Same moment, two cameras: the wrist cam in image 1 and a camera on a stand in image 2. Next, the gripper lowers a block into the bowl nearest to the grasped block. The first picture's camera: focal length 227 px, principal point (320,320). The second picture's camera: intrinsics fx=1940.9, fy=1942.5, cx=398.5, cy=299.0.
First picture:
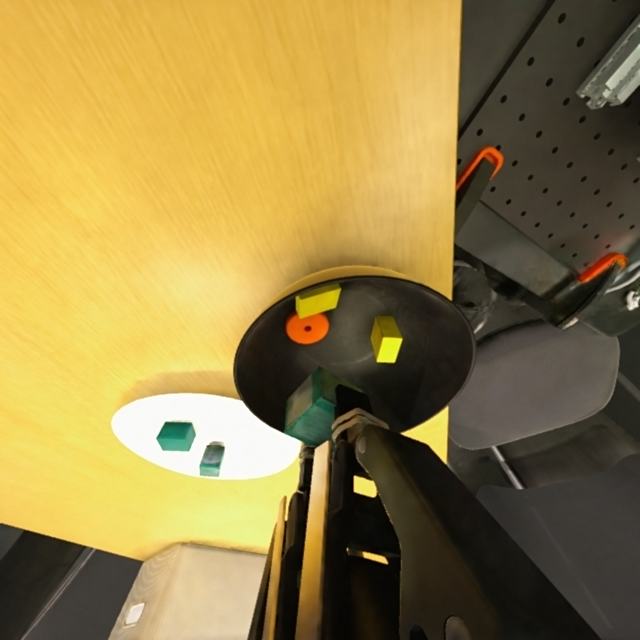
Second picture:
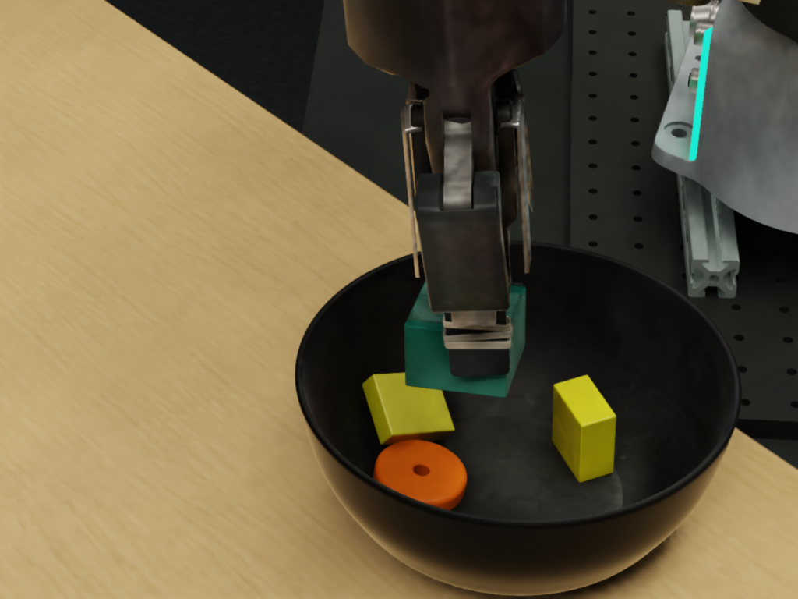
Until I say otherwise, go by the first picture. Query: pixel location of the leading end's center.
(324,394)
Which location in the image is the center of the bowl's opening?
(354,384)
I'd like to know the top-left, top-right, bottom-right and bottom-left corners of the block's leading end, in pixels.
(319,364), (363,390), (329,420), (286,399)
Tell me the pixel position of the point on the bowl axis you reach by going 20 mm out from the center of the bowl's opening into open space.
(358,408)
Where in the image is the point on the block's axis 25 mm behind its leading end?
(327,426)
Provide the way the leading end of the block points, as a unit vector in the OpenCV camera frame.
[-0.06, -0.47, 0.88]
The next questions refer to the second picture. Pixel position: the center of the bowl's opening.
(517,371)
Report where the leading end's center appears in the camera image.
(465,365)
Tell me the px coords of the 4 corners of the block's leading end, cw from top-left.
(427,334), (525,345), (506,399), (404,386)
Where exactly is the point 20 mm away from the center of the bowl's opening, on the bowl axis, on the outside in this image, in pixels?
(520,330)
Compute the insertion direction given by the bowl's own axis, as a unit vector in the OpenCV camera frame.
[-0.01, 0.79, 0.61]
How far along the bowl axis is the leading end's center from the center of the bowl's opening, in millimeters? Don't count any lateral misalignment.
9.2 mm
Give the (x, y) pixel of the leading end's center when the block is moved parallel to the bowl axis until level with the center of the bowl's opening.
(465,384)
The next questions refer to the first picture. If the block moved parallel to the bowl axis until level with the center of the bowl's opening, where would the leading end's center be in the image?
(324,384)
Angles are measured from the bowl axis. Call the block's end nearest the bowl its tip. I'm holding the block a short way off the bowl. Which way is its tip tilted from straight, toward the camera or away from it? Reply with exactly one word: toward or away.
away
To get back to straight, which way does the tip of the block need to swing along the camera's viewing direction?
Toward the camera
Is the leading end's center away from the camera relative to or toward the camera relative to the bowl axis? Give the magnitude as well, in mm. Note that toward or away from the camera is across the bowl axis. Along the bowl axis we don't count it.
Toward, 3.8 mm
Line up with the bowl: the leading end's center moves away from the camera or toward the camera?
Away
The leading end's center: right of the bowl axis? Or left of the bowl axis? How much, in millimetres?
Left, 21.7 mm
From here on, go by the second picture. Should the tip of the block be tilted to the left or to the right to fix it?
The tip should be tilted to the left.
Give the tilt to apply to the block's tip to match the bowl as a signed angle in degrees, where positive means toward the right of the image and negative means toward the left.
-2°
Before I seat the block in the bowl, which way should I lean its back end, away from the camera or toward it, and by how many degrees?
Toward the camera, by 6 degrees.
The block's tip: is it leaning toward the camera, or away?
toward
